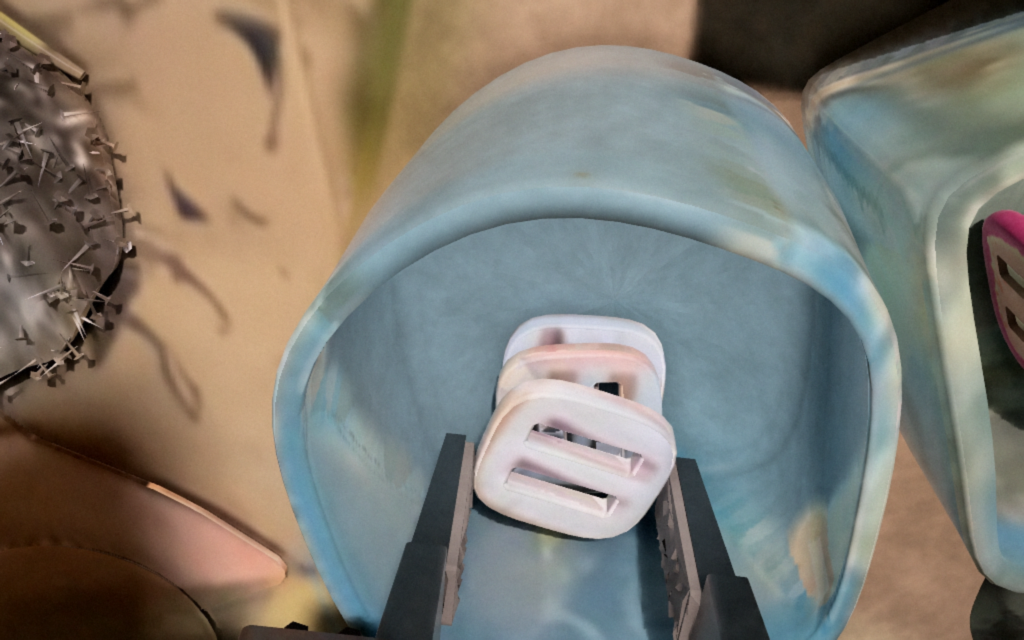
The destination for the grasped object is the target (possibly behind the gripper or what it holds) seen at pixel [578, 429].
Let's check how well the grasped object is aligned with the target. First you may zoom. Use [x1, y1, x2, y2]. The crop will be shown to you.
[410, 280, 720, 590]
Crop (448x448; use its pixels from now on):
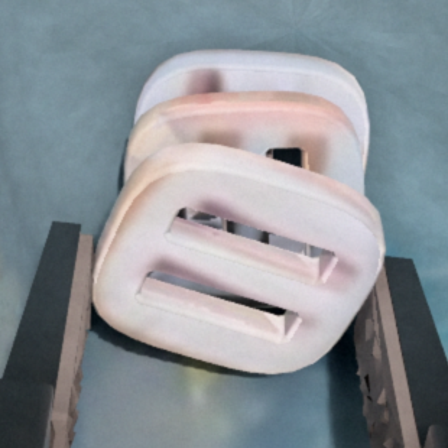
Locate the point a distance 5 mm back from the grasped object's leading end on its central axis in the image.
(234, 273)
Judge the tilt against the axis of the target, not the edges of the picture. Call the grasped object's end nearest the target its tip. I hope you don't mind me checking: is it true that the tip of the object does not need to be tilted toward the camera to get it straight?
Yes
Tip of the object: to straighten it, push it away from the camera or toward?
Away
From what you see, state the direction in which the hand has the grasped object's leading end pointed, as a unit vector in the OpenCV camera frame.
[0.06, -0.57, 0.82]
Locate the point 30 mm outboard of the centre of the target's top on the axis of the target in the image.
(244, 343)
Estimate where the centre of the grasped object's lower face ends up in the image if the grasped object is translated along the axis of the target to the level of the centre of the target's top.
(234, 200)
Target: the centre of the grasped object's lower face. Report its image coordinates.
(234, 250)
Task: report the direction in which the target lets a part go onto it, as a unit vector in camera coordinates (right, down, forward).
[0.06, -0.49, 0.87]
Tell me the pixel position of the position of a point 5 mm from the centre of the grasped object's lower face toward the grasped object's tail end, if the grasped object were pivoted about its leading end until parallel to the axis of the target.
(234, 271)
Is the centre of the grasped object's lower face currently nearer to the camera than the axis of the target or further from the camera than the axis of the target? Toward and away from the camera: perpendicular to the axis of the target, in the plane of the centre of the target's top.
nearer
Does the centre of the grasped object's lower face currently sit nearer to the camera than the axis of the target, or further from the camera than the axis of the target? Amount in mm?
3.1 mm nearer
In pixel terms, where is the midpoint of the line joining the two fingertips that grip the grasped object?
(226, 286)
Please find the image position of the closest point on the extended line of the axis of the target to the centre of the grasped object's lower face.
(243, 266)
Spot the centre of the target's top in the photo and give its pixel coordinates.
(242, 215)
